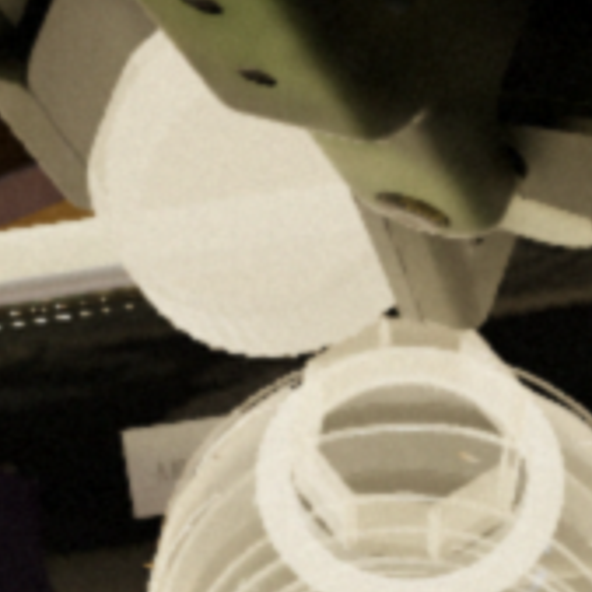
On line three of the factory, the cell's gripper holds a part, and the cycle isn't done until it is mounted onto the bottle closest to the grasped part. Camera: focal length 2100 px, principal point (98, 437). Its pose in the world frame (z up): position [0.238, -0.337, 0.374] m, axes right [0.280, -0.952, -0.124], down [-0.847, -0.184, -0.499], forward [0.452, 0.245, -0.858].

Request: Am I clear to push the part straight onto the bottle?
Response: Not yet. Swing the part's upper end 7.8 degrees to the right and 17.5 degrees further from the camera, pivoting on its bottom. Shift the part 11 mm to the right and 5 mm nearer to the camera. Then slide it straight on.
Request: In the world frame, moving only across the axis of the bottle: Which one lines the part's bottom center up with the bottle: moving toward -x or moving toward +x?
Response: -x
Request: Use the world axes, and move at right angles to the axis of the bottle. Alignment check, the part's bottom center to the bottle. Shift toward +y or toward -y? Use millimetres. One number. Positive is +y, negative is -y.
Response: -12
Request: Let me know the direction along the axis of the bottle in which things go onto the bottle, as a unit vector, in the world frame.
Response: [0.00, 0.00, -1.00]
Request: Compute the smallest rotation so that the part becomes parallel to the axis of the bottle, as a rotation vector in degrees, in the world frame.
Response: [3, 19, 0]
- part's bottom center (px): (278, 200)
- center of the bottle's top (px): (409, 414)
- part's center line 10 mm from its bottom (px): (257, 163)
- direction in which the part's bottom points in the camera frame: [0.26, 0.21, 0.94]
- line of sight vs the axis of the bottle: 30.5 degrees
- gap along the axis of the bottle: 30 mm
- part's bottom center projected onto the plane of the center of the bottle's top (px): (293, 376)
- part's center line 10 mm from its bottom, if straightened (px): (272, 130)
